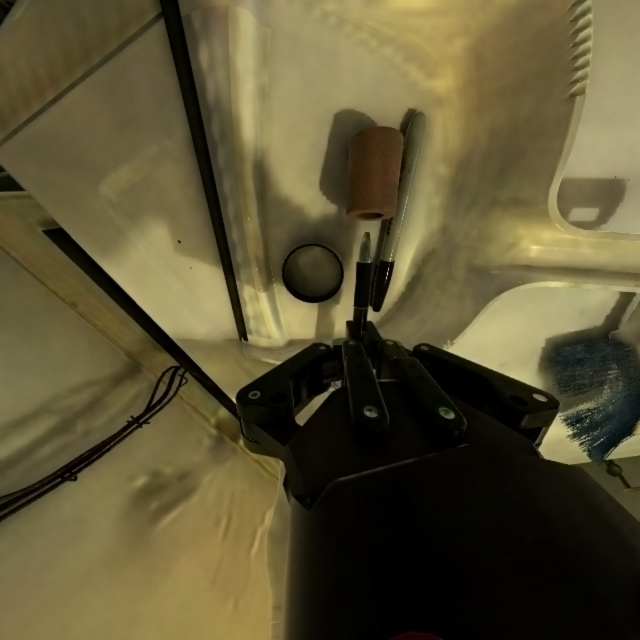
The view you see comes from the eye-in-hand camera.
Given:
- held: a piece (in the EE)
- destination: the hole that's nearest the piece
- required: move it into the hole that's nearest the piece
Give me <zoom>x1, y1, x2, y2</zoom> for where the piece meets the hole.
<zoom>340, 200, 440, 300</zoom>
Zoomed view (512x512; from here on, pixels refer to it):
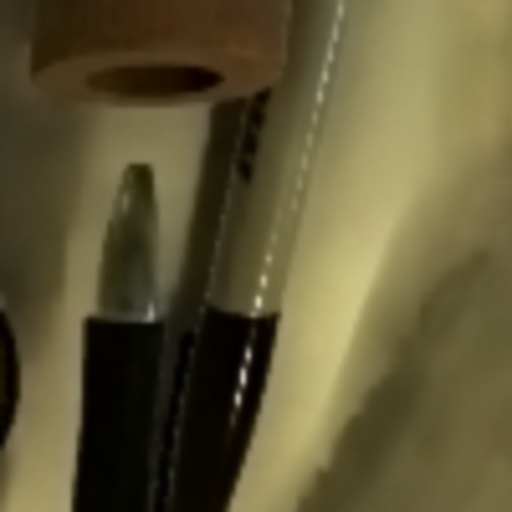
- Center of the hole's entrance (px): (152, 81)
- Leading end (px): (138, 163)
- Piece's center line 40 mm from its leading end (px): (115, 468)
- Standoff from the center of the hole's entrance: 9 mm
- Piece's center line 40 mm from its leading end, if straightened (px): (113, 475)
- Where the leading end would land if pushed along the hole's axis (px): (145, 85)

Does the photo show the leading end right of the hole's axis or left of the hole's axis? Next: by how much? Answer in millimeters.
Left, 1 mm

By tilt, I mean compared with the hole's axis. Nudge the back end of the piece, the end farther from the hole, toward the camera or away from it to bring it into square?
Toward the camera

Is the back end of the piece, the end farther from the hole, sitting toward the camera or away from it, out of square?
Away from it

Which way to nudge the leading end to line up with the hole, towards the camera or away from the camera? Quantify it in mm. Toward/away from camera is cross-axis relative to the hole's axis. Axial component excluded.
Hard to tell from this view: probably between 4 mm towards and 8 mm away. A closer look or another angle would help.
